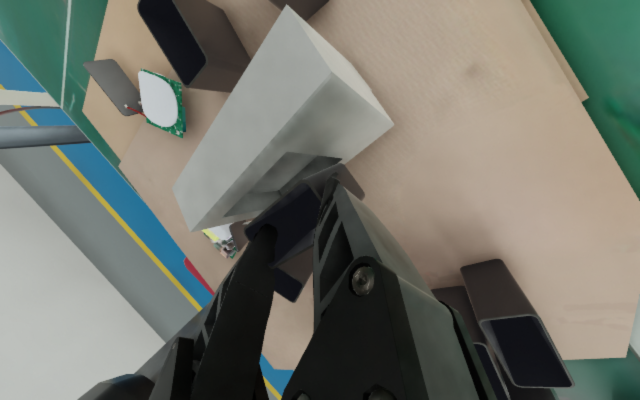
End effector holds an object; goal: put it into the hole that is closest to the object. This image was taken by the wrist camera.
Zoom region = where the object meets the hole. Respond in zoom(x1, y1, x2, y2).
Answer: zoom(150, 80, 410, 340)
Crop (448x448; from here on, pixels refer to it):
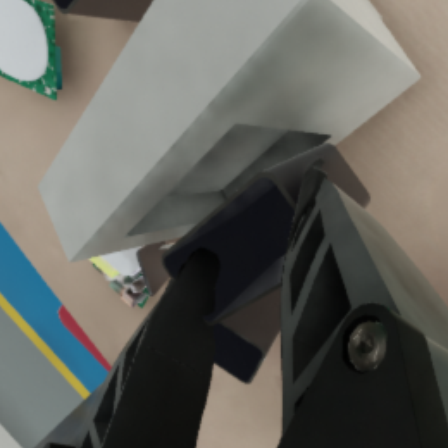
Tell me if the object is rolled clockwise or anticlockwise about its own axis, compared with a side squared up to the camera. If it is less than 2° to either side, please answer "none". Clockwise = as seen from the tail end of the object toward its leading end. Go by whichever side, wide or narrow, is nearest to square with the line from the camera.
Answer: anticlockwise
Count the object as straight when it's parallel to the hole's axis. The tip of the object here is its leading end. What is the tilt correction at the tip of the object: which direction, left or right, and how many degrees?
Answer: Right, 7.3°
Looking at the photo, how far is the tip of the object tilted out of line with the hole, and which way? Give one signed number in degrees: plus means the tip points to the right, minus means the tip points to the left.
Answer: -7.3°
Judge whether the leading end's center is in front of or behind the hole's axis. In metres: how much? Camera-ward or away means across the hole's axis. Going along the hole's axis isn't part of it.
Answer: 0.0000 m
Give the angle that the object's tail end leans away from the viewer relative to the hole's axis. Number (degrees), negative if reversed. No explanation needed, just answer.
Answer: 10.6
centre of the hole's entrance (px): [234, 183]
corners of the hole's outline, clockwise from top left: [235, 123], [333, 135], [234, 215], [123, 237]
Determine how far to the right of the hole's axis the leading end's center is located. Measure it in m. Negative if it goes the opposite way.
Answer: 0.0023
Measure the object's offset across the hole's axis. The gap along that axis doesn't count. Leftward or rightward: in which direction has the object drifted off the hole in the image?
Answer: Rightward
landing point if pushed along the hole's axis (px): [240, 180]
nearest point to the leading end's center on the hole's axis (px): [242, 197]
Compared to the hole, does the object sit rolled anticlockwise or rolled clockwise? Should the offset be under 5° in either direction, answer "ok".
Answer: ok
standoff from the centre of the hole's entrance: 0.0060 m
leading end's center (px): [248, 194]
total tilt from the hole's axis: 12.8°
